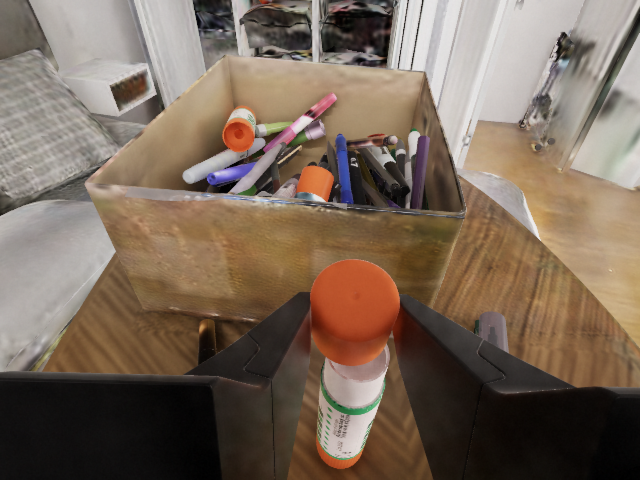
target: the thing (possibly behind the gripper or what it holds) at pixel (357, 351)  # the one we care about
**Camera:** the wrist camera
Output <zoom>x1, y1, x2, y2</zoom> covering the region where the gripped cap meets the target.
<zoom>290, 250, 460, 420</zoom>
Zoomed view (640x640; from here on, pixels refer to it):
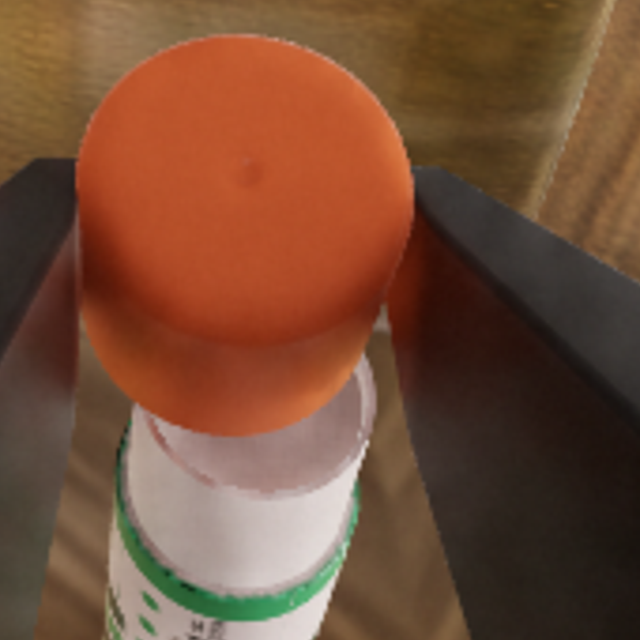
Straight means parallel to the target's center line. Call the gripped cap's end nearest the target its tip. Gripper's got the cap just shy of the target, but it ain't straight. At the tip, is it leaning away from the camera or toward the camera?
Away
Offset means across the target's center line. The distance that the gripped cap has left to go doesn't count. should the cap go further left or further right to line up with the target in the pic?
further right
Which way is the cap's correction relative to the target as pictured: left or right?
Right
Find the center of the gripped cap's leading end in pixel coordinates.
(225, 289)
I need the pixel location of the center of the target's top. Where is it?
(255, 383)
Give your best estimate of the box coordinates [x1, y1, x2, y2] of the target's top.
[135, 280, 375, 500]
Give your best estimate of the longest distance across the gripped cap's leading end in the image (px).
294
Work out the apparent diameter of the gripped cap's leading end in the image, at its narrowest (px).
275
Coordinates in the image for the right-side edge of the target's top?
(376, 410)
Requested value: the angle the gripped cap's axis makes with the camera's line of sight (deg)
22
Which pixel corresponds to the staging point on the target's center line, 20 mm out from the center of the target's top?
(280, 263)
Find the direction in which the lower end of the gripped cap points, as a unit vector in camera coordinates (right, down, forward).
[0.01, 0.58, 0.81]
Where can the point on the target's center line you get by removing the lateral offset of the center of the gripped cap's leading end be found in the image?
(273, 299)
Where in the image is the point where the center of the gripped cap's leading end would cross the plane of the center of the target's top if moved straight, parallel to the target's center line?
(212, 373)
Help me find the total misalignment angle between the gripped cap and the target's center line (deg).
12
